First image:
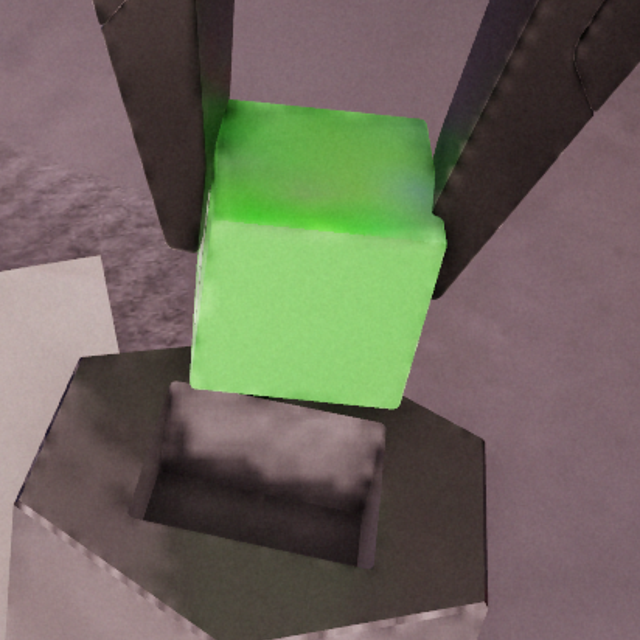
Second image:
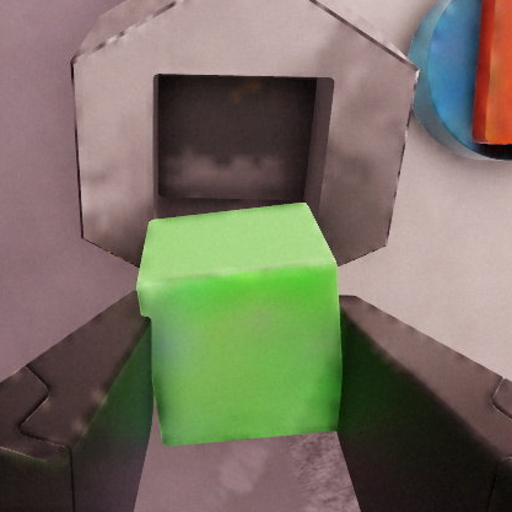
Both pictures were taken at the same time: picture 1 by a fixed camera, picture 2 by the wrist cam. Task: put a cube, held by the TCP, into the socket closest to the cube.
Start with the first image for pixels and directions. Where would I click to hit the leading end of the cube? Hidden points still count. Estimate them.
(292, 333)
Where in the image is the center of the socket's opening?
(264, 467)
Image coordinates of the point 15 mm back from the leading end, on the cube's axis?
(310, 244)
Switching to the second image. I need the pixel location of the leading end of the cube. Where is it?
(234, 282)
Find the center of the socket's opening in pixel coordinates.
(238, 160)
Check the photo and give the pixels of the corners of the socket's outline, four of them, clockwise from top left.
(152, 73), (335, 77), (315, 238), (153, 234)
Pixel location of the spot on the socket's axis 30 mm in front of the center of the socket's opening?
(249, 244)
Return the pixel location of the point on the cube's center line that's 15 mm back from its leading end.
(239, 321)
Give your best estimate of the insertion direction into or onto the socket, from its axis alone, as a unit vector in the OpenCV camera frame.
[0.02, -0.48, 0.87]
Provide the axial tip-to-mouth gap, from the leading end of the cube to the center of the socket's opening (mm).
8.3
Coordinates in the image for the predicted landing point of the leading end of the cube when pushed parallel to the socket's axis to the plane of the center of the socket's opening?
(232, 258)
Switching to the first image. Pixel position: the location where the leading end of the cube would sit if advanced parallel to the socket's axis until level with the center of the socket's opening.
(282, 382)
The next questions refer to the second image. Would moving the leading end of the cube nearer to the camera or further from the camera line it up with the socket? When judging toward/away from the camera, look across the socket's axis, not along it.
nearer
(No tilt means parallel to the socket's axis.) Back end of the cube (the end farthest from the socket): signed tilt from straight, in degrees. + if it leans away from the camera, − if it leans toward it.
-8°
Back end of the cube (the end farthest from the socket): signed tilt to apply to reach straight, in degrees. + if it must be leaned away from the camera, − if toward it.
8°
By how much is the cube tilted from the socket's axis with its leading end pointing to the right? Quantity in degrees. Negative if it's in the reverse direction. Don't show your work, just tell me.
-1
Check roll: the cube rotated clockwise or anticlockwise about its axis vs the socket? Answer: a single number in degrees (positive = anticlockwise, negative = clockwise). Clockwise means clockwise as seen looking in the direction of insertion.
8
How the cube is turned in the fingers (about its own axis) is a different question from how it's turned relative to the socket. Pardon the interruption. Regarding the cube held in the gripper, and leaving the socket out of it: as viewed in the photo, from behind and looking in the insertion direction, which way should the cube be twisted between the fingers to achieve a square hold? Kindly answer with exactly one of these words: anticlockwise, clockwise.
clockwise
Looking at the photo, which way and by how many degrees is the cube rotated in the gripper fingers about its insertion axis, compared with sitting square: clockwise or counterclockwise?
counterclockwise, 8°
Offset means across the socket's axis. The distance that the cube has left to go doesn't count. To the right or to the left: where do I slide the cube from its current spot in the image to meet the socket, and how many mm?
To the right, 2.9 mm
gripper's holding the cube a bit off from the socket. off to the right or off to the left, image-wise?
to the left
